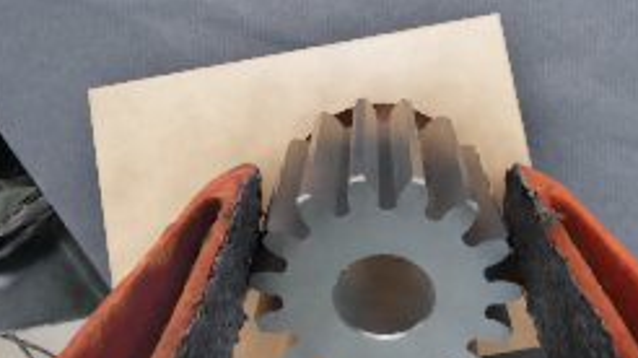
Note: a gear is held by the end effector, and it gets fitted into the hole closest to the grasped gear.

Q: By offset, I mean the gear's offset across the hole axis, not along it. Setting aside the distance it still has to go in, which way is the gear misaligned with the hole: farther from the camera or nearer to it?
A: Nearer
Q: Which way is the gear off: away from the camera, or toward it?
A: toward
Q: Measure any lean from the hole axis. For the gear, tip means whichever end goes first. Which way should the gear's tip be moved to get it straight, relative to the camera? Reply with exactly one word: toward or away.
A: away
